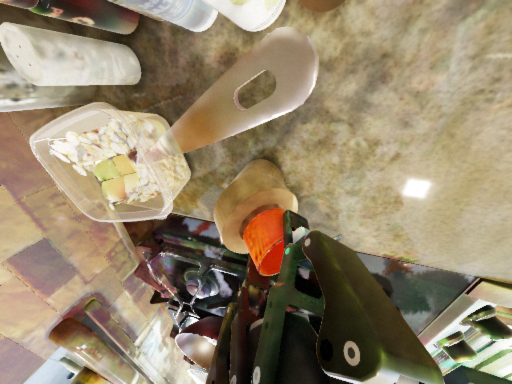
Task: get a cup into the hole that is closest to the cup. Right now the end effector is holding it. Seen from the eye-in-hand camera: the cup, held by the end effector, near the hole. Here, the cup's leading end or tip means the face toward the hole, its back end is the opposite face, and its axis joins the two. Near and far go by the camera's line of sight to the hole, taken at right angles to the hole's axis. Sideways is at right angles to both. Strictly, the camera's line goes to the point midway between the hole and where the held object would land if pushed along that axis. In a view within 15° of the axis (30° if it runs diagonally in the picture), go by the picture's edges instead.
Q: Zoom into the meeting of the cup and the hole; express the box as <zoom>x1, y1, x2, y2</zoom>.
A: <zoom>210, 150, 310, 250</zoom>
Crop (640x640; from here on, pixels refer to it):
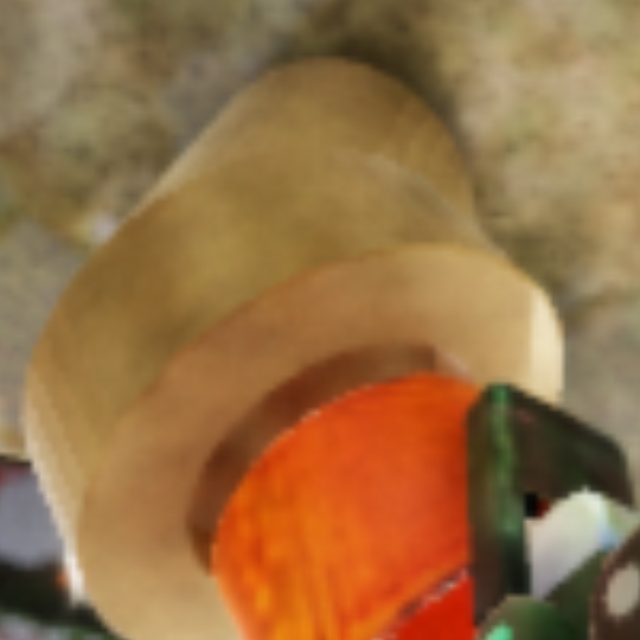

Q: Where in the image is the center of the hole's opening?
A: [340, 475]

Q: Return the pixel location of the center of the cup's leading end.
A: [358, 496]

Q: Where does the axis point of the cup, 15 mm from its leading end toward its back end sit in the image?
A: [409, 568]

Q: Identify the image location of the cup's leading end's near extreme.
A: [300, 412]

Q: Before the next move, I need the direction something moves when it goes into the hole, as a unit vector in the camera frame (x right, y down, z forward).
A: [-0.44, -0.54, 0.72]

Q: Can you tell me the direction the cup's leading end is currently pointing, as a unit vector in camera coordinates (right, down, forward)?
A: [-0.45, -0.55, 0.70]

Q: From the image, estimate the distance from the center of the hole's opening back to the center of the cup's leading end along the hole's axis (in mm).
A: 7 mm

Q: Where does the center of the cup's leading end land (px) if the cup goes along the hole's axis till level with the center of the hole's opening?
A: [337, 466]

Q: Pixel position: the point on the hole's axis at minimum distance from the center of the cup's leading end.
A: [361, 504]

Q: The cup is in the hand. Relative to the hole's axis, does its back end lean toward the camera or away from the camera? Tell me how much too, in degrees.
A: Away, 1.4 degrees
